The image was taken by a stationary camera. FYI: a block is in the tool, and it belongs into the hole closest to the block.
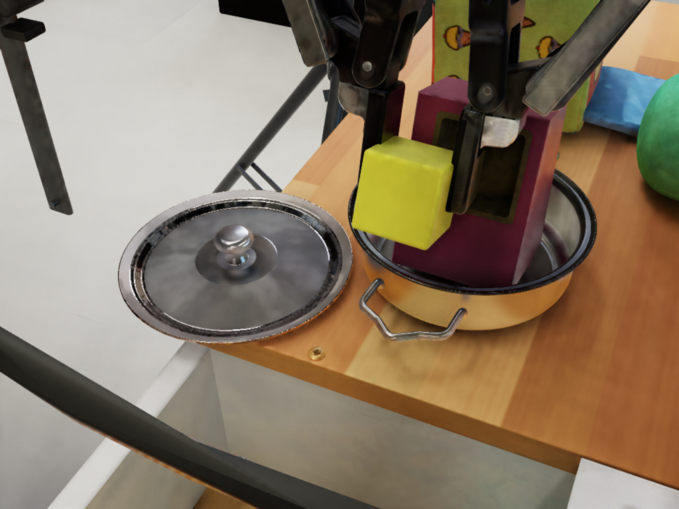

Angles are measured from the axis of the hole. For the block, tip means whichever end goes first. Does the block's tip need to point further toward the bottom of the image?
No
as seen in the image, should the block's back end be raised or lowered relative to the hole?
it should be lowered.
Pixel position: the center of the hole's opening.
(475,168)
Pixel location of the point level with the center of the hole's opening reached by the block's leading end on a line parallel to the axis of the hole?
(429,175)
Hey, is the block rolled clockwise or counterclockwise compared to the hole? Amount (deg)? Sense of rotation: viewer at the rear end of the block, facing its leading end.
Clockwise, 2°
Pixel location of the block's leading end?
(421,181)
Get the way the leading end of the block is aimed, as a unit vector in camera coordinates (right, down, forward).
[0.40, -0.31, 0.86]
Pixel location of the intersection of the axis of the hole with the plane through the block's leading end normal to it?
(468,174)
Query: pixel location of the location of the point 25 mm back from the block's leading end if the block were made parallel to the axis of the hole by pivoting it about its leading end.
(397,200)
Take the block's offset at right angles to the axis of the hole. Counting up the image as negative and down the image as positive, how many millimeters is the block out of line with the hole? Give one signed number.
+4.9 mm
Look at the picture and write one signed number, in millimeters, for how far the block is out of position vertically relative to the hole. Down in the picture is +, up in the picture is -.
+4.9 mm
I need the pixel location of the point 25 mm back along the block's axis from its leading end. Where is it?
(399,197)
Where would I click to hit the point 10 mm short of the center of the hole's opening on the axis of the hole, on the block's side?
(467,175)
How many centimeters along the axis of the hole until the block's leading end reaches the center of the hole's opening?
0.91 cm
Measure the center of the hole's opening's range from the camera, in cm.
30.2 cm
